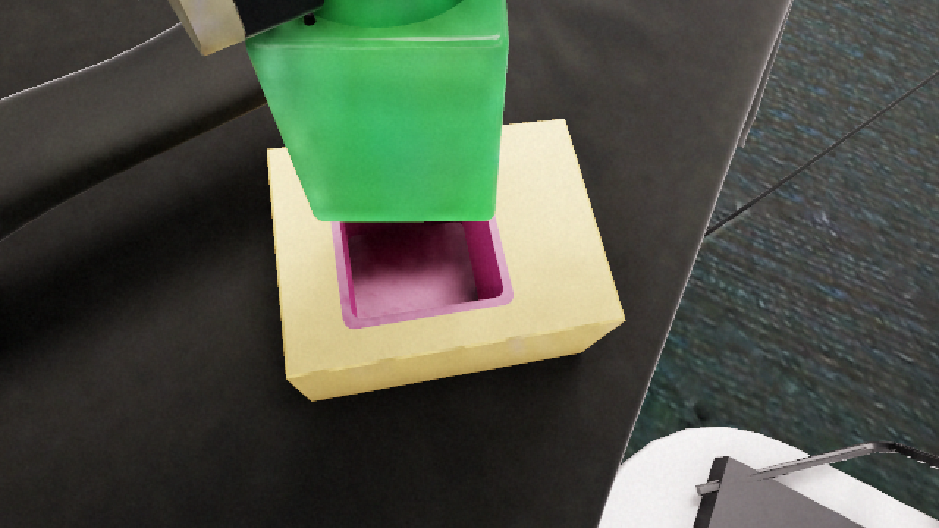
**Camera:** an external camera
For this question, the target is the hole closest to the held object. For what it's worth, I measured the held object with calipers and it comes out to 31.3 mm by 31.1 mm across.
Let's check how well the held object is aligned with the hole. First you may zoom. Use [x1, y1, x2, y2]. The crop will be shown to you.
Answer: [120, 0, 630, 510]
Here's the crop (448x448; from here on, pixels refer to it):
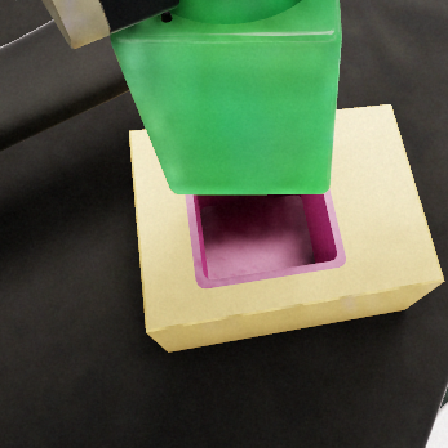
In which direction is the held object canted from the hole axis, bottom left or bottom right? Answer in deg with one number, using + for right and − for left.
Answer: +6.2
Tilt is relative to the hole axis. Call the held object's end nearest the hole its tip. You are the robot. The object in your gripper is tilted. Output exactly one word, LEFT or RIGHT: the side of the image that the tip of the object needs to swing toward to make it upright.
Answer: LEFT
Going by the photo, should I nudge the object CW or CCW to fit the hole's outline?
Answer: Nudge it 11.4° CCW.
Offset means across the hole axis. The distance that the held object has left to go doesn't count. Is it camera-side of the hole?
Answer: No.
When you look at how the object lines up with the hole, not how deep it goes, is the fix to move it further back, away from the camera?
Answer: No
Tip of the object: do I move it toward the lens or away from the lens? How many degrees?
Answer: Away from the lens, 9.0°
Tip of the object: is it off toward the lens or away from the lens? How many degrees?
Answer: Toward the lens, 9.0°
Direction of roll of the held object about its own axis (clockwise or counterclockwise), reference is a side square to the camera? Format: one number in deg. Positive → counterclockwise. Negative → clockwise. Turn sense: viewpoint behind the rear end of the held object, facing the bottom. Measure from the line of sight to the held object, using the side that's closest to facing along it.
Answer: -8.5
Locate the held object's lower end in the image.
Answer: (254, 135)
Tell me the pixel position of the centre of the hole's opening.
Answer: (261, 208)
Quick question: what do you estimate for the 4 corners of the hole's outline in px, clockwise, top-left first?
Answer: (188, 158), (312, 144), (338, 259), (204, 281)
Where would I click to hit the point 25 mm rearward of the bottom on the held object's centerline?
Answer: (240, 34)
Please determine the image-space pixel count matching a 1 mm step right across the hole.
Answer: 3.8
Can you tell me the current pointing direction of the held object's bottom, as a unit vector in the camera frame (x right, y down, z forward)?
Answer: [0.00, 0.50, 0.86]
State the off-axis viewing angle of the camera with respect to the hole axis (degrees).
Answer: 23.9°
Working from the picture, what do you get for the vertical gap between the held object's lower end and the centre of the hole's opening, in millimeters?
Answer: 30.4 mm
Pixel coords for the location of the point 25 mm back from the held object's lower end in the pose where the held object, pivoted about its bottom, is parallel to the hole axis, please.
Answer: (255, 52)
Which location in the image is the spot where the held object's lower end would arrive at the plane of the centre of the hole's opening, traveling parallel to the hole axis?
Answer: (252, 197)
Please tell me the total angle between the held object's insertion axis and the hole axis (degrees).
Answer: 10.9°
